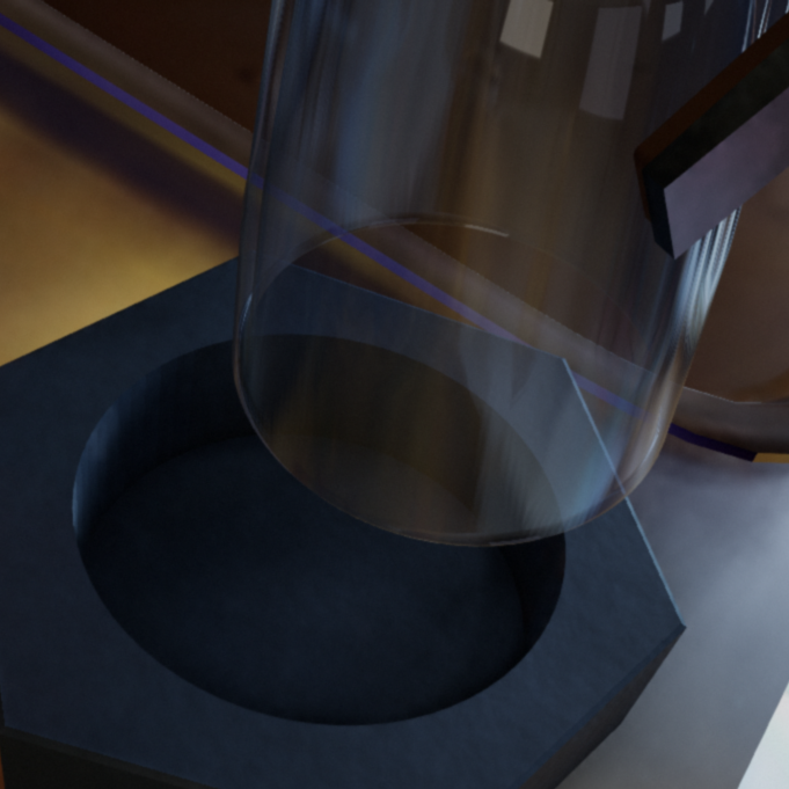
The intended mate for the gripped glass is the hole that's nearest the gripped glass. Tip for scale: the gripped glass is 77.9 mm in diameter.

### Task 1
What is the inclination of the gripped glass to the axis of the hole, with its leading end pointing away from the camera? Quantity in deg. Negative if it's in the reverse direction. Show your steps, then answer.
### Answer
Leading end at (456, 371)
50 mm back along its center line: (504, 137)
If it were straight, that would be at (532, 133)
The difference has a component of 11.3 px toward the camera
At about 3.95 px/mm, that's 11.3 / 3.95 = 2.9 mm
Its back end leans asin(2.9 / 50) = 3° that way, so its leading end points away from the camera
=> 3
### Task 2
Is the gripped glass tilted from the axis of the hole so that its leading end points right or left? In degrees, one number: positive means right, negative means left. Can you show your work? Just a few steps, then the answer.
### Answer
Leading end at (456, 371)
50 mm back along its center line: (504, 137)
If it were straight, that would be at (532, 133)
The difference has a component of 26.0 px left
At about 6.88 px/mm, that's 26.0 / 6.88 = 3.8 mm
Its back end leans asin(3.8 / 50) = 4° that way, so its leading end points right
=> 4
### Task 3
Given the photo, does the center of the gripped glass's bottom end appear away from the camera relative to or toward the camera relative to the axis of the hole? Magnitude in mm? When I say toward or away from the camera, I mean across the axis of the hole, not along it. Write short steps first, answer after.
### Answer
Leading end at (456, 371), hole at (332, 509)
Gap along the axis ≈ 6.7 mm
Pushed straight in, it lands at (448, 396)
Its miss has a component of 140.9 px away from the camera
Scale that way ≈ 4.27 px/mm
Offset = 140.9 / 4.27 = 33.0 mm
=> Away, 33.0 mm
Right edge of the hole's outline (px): (564, 576)
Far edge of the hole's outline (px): (383, 348)
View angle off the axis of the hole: 39°
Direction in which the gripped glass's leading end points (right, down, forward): [-0.20, 0.53, 0.82]
